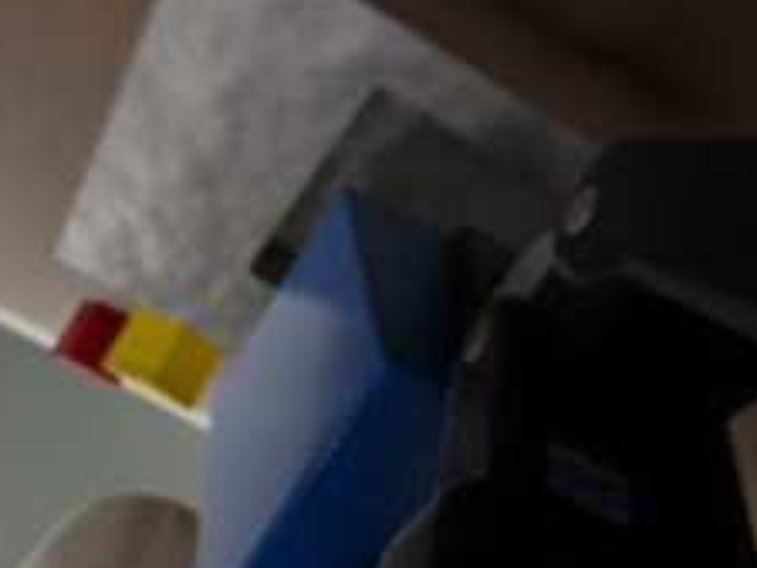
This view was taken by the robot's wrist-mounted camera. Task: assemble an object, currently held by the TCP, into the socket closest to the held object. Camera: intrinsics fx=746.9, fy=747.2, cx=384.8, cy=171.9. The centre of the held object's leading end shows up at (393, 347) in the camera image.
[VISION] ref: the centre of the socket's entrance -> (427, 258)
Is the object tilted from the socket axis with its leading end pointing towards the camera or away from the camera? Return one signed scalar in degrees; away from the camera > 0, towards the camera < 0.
16

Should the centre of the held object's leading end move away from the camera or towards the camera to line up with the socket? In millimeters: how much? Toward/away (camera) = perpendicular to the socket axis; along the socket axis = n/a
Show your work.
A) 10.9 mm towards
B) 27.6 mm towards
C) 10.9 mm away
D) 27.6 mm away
Leading end at (393, 347), socket at (427, 258)
Gap along the axis ≈ 13.1 mm
Pushed straight in, it lands at (404, 296)
Its miss has a component of 41.5 px away from the camera
Scale that way ≈ 3.79 px/mm
Offset = 41.5 / 3.79 = 10.9 mm
Answer: A

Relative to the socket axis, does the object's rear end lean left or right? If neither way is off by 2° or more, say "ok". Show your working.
Leading end at (393, 347)
30 mm back along its center line: (425, 467)
If it were straight, that would be at (360, 498)
The difference has a component of 56.9 px right
At about 6.8 px/mm, that's 56.9 / 6.8 = 8.4 mm
Its rear end leans asin(8.4 / 30) = 16° that way, so its leading end points left
Answer: right

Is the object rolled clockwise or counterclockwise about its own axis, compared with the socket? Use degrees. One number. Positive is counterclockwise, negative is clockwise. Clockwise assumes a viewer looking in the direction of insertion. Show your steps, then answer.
Across its leading end, its midline runs from (272, 296) to (502, 392)
Matched to the socket, that would run from (273, 295) to (501, 392)
So it's rolled about 0°
Answer: 0

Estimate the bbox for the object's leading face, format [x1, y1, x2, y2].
[209, 179, 574, 484]

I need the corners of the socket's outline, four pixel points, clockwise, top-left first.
(377, 82), (638, 243), (464, 391), (245, 271)

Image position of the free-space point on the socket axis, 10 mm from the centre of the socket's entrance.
(419, 296)

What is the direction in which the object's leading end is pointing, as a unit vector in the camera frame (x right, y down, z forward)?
[-0.14, -0.37, 0.92]
